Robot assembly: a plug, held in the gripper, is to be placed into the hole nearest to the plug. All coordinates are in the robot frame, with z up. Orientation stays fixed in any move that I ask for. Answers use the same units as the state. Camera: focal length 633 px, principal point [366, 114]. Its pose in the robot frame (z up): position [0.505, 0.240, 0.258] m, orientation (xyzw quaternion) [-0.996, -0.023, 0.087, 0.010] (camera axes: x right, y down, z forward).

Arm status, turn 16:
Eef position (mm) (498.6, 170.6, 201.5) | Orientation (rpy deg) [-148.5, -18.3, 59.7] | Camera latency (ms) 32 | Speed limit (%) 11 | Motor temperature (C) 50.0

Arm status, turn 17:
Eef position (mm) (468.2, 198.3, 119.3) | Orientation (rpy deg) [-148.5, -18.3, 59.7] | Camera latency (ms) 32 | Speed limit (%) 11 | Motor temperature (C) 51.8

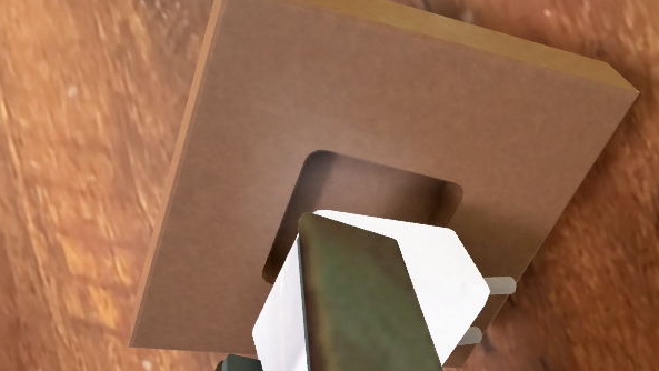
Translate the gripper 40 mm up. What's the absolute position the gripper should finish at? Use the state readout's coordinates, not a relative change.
(468.2, 198.3, 159.3)
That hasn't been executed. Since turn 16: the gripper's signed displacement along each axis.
(-30.4, 27.7, -82.2)
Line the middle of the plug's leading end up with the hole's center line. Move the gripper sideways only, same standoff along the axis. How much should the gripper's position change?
(4.9, 1.4, -1.4)
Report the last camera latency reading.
32 ms
